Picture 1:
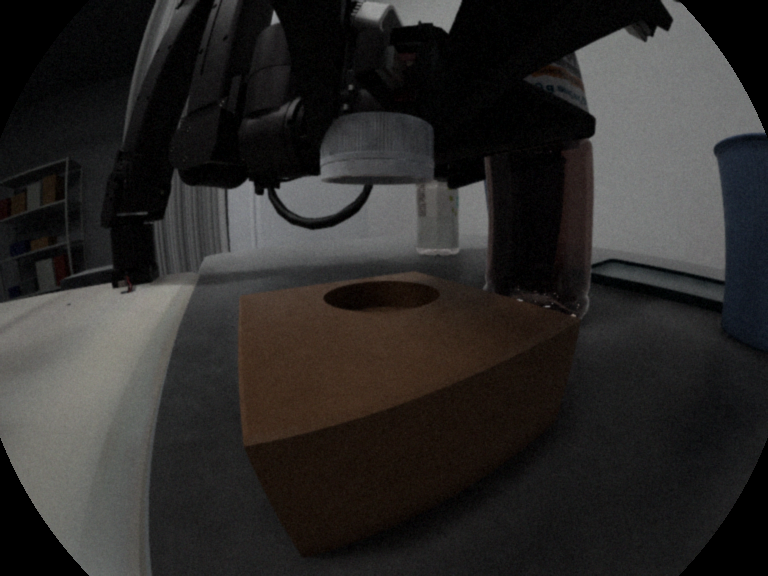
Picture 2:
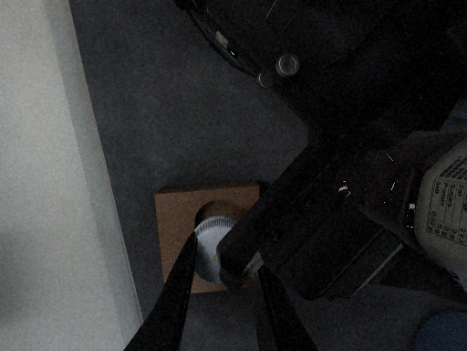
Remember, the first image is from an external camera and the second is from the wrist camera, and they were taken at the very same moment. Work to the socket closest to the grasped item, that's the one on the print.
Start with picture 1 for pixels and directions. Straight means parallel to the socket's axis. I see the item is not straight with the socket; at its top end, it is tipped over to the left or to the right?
It is tipped to the right.
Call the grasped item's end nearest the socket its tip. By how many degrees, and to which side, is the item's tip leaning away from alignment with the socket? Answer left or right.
2 degrees, left
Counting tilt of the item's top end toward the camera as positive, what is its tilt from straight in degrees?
3°
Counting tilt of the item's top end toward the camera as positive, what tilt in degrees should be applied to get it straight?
-3°
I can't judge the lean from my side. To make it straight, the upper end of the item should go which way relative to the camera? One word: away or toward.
away
